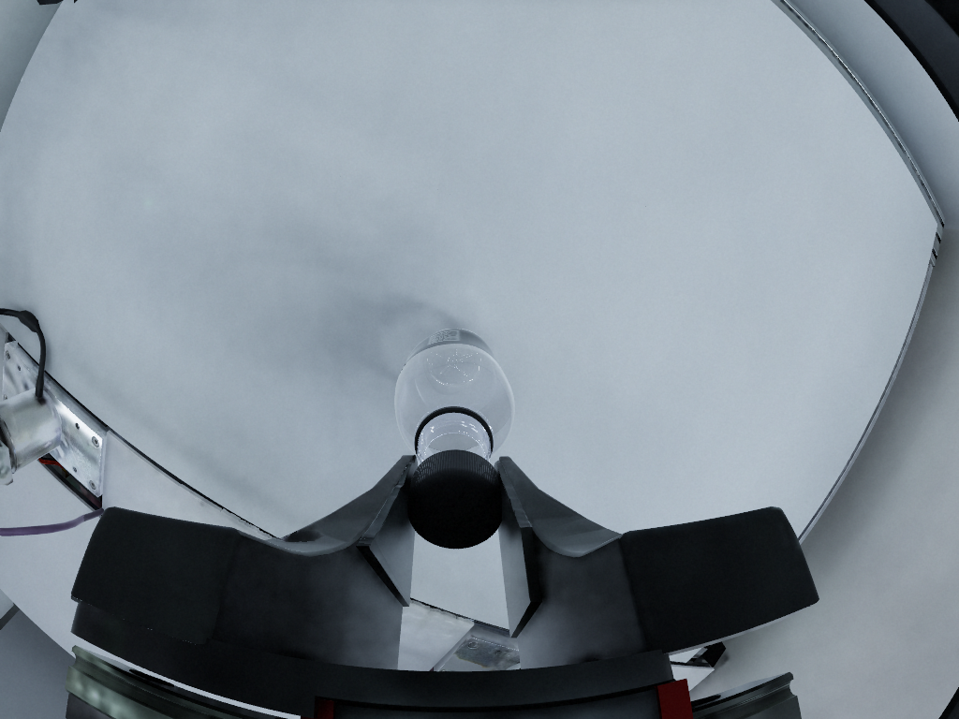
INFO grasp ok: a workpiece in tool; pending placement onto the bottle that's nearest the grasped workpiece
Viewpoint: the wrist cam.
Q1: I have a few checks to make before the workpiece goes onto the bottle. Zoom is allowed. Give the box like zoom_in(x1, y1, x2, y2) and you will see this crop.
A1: zoom_in(370, 400, 520, 550)
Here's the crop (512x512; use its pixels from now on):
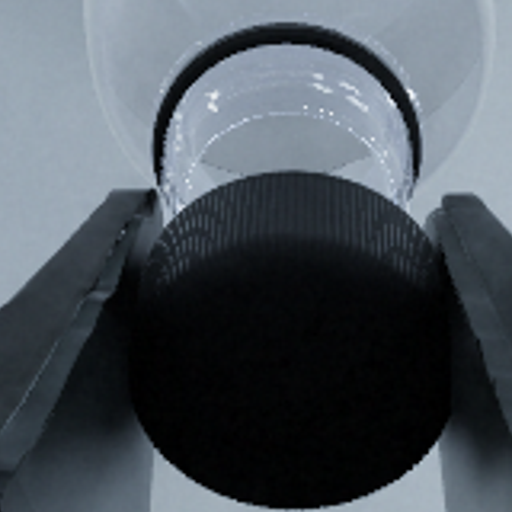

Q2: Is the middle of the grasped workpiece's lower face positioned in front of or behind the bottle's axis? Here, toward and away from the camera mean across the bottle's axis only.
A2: behind

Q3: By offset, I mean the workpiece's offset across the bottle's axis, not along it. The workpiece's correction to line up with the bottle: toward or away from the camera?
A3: Toward

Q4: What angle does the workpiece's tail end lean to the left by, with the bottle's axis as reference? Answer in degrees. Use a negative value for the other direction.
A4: 1
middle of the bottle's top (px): (288, 211)
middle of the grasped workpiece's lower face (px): (293, 308)
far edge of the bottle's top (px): (290, 312)
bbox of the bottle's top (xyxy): [170, 103, 406, 311]
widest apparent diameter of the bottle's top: 237 px
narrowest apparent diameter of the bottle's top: 207 px
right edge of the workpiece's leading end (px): (449, 305)
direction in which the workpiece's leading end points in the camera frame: [-0.04, -0.23, 0.97]
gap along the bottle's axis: 14.4 mm
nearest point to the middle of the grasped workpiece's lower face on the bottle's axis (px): (289, 279)
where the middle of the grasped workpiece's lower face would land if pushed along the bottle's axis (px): (292, 238)
